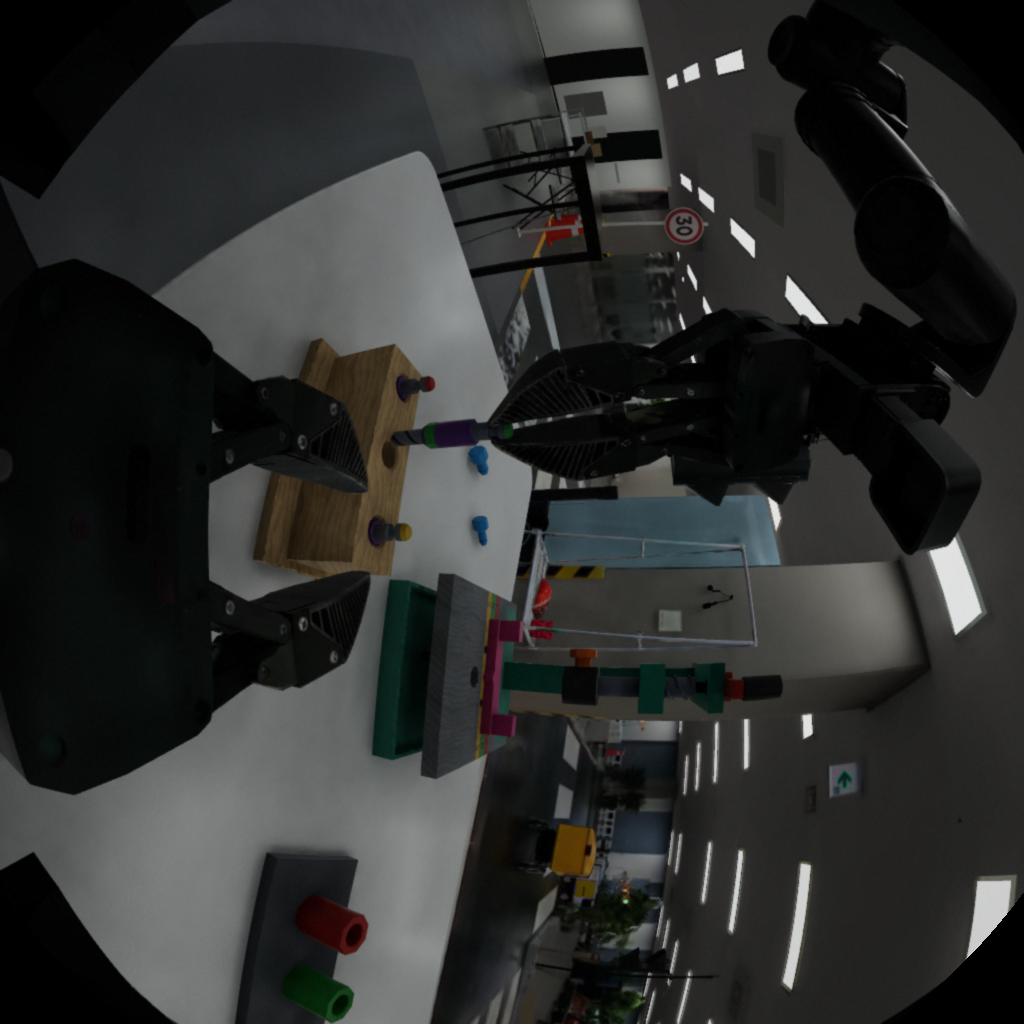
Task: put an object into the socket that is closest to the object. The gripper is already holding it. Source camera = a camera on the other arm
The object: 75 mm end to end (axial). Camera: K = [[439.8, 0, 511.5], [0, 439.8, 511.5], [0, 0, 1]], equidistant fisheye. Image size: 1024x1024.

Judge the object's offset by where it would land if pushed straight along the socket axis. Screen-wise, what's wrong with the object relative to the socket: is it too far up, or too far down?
It's too far up on the screen.
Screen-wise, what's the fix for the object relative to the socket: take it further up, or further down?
Take it further down on the screen.
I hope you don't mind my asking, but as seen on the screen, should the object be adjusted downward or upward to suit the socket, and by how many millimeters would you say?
Downward, 9.2 mm
